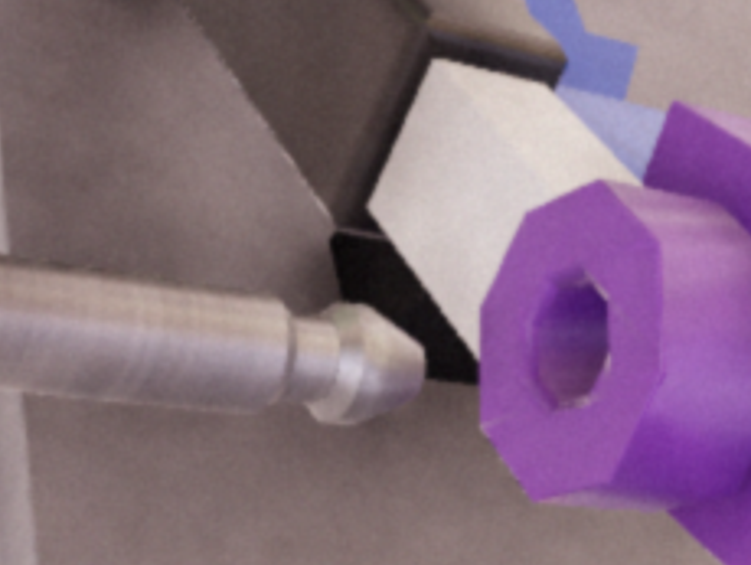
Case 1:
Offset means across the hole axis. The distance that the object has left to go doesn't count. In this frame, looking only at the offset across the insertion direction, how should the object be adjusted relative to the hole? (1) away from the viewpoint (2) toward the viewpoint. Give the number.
2
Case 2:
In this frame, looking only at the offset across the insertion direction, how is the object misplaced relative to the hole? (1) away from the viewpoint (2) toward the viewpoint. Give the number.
1
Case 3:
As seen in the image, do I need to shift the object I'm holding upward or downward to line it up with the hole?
upward
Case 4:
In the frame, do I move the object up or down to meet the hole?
up
